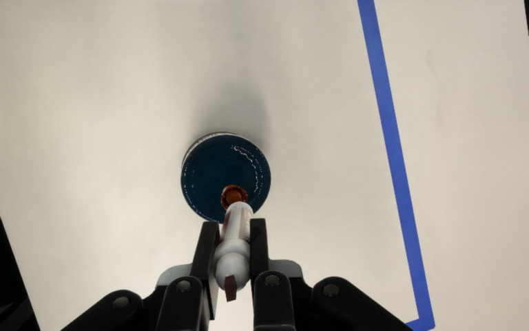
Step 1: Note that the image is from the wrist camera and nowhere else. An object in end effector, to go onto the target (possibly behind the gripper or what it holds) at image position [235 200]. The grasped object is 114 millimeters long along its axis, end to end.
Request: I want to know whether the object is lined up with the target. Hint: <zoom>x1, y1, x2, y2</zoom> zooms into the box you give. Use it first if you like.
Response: <zoom>200, 160, 300, 260</zoom>
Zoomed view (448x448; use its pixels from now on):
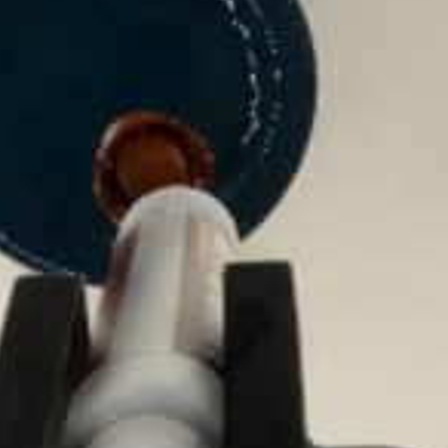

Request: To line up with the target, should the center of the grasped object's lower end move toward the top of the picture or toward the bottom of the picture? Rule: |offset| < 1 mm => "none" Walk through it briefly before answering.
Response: Leading end at [178, 246], target at [158, 183]
Gap along the axis ≈ 10.7 mm
Pushed straight on, it lands at [170, 230]
Its miss has a component of 47.2 px toward the bottom of the picture
Scale that way ≈ 6.42 px/mm
Offset = 47.2 / 6.42 = 7.4 mm
Answer: Up

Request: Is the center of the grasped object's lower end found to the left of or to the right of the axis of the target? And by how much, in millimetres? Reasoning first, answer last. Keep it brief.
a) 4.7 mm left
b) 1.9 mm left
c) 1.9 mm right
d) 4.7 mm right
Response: Leading end at [178, 246], target at [158, 183]
Gap along the axis ≈ 10.7 mm
Pushed straight on, it lands at [170, 230]
Its miss has a component of 12.3 px to the right
Scale that way ≈ 6.46 px/mm
Offset = 12.3 / 6.46 = 1.9 mm
Answer: c

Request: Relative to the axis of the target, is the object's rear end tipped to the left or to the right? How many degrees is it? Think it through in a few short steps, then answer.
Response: Leading end at [178, 246]
50 mm back along its center line: [165, 344]
If it were straight, that would be at [223, 344]
The difference has a component of 57.9 px to the left
At about 8.66 px/mm, that's 57.9 / 8.66 = 6.7 mm
Its rear end leans asin(6.7 / 50) = 8° that way, so its leading end points to the right
Answer: 8 deg left
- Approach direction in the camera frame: [-0.18, -0.08, 0.98]
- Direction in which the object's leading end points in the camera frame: [-0.04, -0.08, 1.00]
